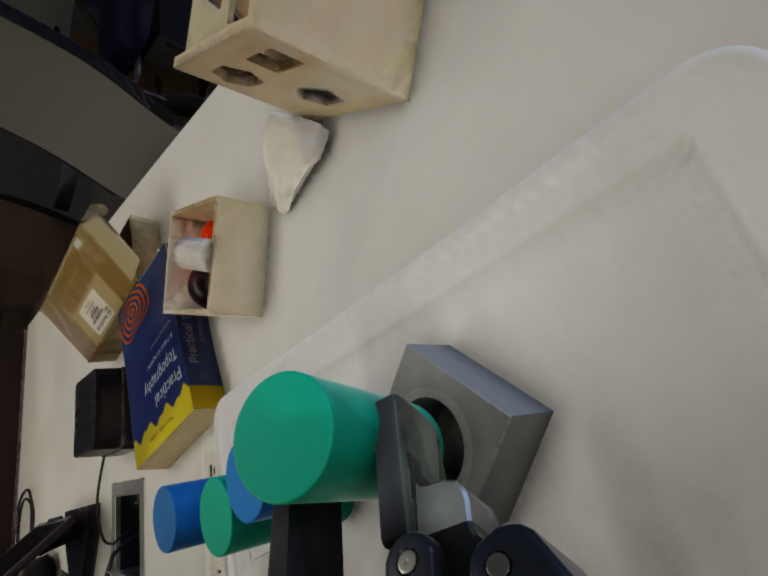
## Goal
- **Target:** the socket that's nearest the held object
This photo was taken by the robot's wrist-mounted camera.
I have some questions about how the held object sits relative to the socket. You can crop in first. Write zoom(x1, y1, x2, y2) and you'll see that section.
zoom(140, 166, 550, 576)
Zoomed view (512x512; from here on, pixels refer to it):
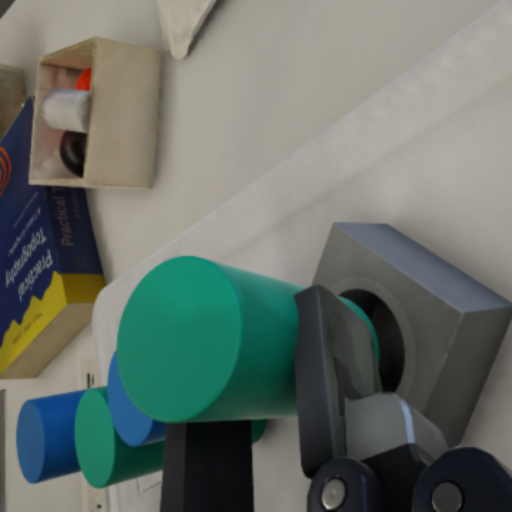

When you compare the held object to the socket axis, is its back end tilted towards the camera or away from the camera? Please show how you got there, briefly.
If it were straight, the held object would be seen about 46° from end-on
It's seen about 28° from end-on
Its back end leans 46 - 28 = 18° towards the camera, so its leading end points away from the camera
Answer: Towards

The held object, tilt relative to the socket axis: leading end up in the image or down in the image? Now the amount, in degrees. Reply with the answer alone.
Down, 7°

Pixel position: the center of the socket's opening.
(359, 347)

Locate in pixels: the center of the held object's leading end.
(327, 353)

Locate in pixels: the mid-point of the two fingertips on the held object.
(272, 337)

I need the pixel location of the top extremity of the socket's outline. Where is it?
(349, 289)

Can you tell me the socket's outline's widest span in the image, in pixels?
120 px

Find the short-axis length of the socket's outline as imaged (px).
83 px

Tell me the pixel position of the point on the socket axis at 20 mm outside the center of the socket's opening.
(304, 356)

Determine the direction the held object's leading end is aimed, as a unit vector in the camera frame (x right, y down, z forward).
[0.50, 0.31, 0.81]

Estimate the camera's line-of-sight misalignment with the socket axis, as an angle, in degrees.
43°

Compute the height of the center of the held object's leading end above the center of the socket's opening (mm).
11.9 mm

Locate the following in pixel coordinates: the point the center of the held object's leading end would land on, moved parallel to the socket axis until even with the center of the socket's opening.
(358, 348)

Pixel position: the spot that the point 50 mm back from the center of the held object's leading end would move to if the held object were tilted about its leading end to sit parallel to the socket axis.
(152, 381)
